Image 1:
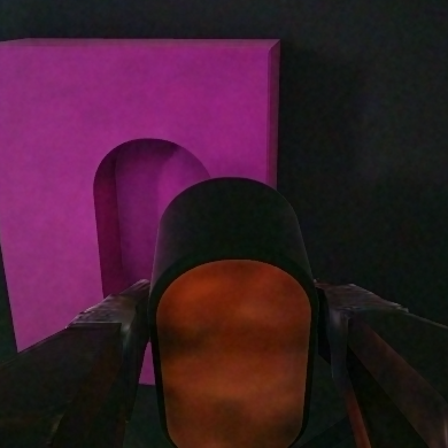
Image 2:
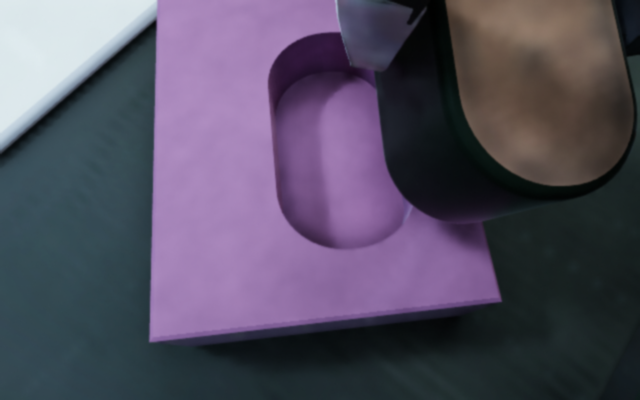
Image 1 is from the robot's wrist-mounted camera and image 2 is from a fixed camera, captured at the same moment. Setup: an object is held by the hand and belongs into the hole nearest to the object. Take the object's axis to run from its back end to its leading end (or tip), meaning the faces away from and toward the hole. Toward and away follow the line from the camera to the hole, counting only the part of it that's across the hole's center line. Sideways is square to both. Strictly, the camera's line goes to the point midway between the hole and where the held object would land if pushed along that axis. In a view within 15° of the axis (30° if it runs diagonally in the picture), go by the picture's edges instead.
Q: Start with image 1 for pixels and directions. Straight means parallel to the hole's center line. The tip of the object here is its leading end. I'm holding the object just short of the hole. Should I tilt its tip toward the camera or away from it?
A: Away from the camera.

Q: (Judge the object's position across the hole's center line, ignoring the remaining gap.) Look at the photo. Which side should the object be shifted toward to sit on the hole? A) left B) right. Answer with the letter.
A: A

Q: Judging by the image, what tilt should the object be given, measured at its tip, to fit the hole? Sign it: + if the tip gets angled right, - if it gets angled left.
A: 14.1°

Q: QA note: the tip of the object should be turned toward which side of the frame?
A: Right
